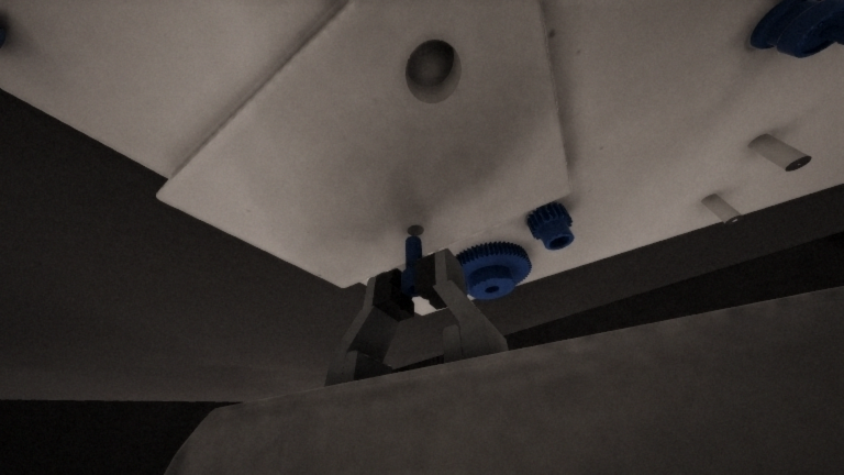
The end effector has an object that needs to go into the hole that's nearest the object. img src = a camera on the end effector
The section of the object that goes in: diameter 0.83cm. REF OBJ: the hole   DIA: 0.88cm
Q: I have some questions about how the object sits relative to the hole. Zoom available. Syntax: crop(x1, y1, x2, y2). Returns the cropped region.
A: crop(360, 180, 470, 290)
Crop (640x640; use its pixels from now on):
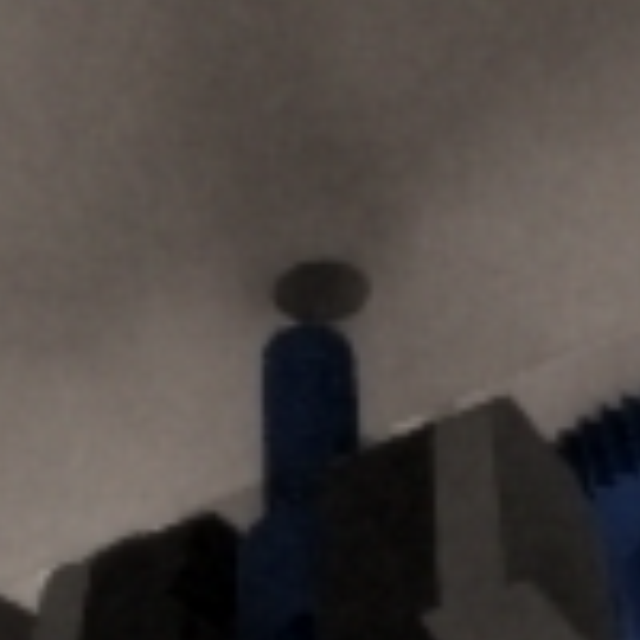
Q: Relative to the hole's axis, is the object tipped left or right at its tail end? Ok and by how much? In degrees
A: 1 degree left
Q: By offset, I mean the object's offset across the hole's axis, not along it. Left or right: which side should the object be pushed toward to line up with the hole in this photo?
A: right
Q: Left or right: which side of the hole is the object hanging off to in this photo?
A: left
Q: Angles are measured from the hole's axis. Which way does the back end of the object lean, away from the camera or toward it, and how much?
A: Toward the camera, 4 degrees.
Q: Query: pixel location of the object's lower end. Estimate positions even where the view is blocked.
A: x=308, y=354
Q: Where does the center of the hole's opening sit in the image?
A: x=321, y=294
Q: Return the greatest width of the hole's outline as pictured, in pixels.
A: 97
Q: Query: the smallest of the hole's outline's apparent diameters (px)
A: 63
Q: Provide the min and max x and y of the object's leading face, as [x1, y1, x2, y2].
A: [262, 322, 354, 384]
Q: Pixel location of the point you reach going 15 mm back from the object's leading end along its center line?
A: x=316, y=490
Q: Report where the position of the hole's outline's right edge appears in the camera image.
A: x=370, y=290
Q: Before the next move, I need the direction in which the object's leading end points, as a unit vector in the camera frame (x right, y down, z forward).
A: [-0.07, -0.73, 0.68]
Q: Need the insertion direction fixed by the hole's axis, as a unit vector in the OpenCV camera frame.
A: [-0.08, -0.78, 0.62]
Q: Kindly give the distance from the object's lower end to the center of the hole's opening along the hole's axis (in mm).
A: 7
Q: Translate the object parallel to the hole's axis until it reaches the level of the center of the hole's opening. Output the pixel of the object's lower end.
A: x=304, y=295
